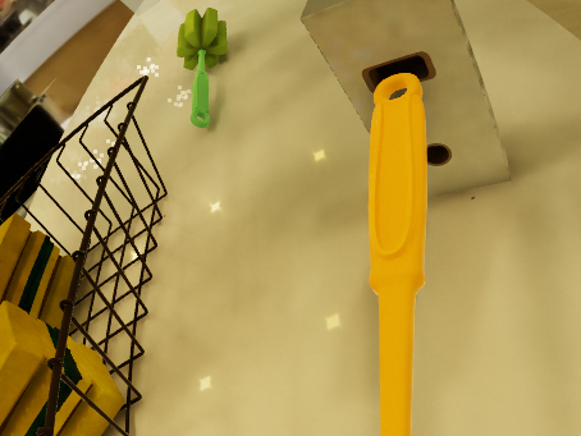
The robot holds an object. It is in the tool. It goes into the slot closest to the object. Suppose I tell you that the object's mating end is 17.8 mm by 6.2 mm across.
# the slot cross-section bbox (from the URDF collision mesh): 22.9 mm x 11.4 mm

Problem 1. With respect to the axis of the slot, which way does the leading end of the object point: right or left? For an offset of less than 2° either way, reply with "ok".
ok
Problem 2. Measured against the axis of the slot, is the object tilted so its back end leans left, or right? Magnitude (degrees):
0°
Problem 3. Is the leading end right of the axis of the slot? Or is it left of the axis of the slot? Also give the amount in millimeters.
left, 0.3 mm
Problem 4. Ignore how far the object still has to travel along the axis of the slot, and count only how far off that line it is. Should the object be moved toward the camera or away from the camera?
away from the camera
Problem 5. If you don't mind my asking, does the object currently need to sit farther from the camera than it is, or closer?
farther
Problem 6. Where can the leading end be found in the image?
(398, 79)
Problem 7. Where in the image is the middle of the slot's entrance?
(398, 73)
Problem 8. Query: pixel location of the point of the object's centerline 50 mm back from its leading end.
(397, 153)
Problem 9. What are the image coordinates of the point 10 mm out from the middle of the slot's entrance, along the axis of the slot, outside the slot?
(398, 84)
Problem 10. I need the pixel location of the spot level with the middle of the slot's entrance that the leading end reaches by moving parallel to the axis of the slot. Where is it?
(398, 69)
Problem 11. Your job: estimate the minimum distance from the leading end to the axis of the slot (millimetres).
2.0 mm
